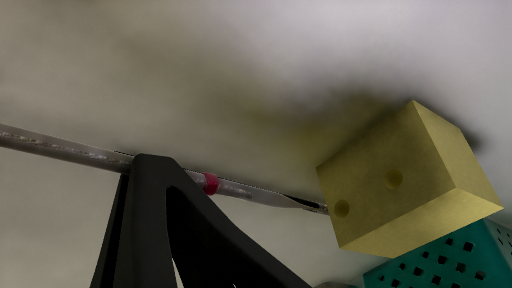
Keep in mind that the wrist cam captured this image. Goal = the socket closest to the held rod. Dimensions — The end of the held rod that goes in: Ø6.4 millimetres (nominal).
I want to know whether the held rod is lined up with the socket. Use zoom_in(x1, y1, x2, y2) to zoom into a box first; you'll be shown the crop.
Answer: zoom_in(270, 160, 370, 260)
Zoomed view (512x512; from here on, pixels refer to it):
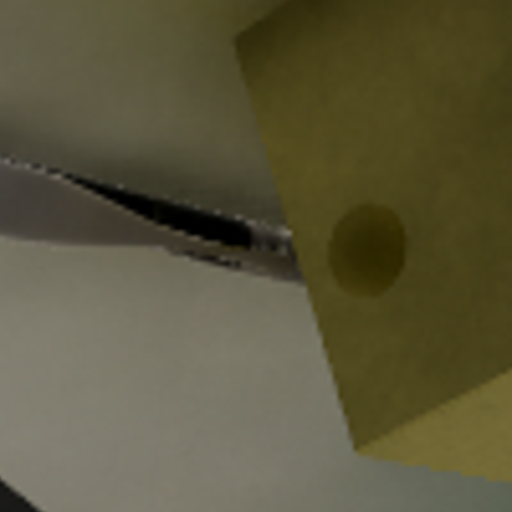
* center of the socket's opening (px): [366, 250]
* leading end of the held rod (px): [293, 268]
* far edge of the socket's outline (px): [329, 240]
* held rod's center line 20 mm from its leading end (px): [148, 233]
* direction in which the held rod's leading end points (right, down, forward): [0.74, 0.25, 0.62]
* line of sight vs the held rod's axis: 40 degrees
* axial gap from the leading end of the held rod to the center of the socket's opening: 3.7 mm
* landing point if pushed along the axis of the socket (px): [318, 274]
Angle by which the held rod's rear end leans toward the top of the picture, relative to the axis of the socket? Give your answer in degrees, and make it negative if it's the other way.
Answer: -1
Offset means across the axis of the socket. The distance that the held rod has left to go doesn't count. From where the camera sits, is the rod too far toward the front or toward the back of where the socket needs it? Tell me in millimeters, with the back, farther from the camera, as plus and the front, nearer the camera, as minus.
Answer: +4.9 mm
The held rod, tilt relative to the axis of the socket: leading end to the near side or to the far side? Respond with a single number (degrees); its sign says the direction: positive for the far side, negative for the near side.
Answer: 1
